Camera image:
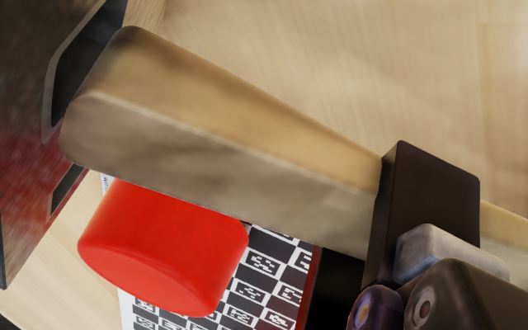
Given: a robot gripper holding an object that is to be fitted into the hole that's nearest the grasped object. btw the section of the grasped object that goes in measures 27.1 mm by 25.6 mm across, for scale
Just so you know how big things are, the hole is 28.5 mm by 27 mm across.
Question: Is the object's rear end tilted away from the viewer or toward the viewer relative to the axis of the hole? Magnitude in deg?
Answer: away, 3°
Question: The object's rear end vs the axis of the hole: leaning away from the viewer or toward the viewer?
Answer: away
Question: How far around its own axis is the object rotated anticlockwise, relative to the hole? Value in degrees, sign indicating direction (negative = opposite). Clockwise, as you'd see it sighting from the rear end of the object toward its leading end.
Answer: -10
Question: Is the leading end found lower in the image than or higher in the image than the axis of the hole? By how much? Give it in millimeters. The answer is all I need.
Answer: lower, 5.8 mm
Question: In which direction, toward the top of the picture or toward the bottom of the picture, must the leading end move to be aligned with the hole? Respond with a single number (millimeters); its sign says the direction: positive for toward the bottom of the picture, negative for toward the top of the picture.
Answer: -5.8
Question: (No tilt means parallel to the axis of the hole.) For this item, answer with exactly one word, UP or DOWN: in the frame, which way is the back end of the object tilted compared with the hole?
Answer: UP
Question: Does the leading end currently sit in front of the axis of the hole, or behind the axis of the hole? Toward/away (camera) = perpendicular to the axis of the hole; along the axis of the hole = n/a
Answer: behind
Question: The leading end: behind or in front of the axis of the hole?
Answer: behind
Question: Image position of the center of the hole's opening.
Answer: (91, 52)
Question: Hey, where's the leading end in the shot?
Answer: (86, 81)
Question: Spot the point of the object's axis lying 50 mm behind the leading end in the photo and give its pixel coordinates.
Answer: (292, 186)
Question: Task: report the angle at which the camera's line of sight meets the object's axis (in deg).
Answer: 80°
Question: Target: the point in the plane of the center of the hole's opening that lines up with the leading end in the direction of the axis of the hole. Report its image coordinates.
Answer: (81, 78)
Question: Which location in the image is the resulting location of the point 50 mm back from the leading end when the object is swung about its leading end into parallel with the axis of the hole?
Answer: (288, 197)
